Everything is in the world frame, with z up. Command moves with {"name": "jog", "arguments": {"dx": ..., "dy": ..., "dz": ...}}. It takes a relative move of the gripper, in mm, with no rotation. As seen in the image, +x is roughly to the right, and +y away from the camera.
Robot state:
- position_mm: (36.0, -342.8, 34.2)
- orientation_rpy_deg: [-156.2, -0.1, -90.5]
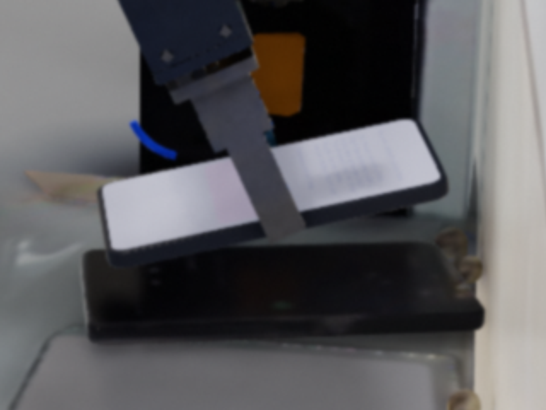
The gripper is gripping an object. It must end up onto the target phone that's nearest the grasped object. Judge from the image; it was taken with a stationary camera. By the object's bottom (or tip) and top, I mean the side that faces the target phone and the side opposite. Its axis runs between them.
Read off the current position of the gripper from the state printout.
(36.0, -342.8, 34.2)
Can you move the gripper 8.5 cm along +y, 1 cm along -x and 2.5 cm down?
{"name": "jog", "arguments": {"dx": -10.0, "dy": 85.0, "dz": -25.0}}
